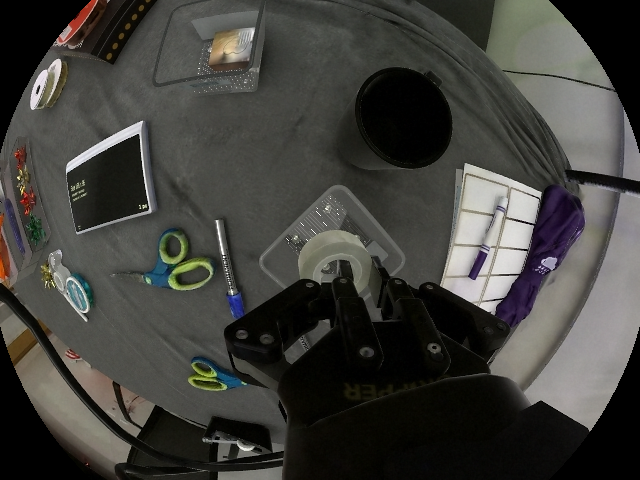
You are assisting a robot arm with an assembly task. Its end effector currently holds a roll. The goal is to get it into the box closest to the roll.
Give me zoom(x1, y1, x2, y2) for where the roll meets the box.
zoom(190, 120, 470, 400)
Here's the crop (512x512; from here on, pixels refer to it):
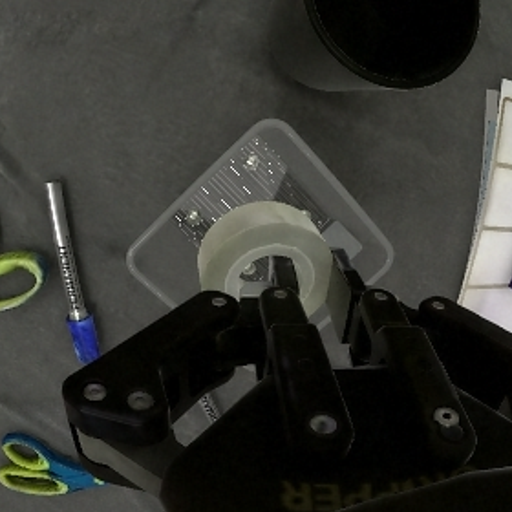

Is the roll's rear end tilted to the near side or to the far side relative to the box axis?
Far side

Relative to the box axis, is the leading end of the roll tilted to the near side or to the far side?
Near side

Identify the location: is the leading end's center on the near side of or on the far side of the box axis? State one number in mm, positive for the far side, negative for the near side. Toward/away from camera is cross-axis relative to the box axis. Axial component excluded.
-11

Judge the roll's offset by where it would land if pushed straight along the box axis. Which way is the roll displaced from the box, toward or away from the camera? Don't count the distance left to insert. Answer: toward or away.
toward

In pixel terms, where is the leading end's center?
(263, 257)

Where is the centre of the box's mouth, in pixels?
(266, 261)

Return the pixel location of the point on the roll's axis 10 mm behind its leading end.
(268, 270)

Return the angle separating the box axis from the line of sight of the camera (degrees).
24

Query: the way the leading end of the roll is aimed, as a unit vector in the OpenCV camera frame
[-0.14, -0.45, 0.88]

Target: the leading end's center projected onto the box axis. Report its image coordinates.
(272, 278)

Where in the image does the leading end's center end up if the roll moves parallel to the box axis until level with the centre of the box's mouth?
(257, 241)
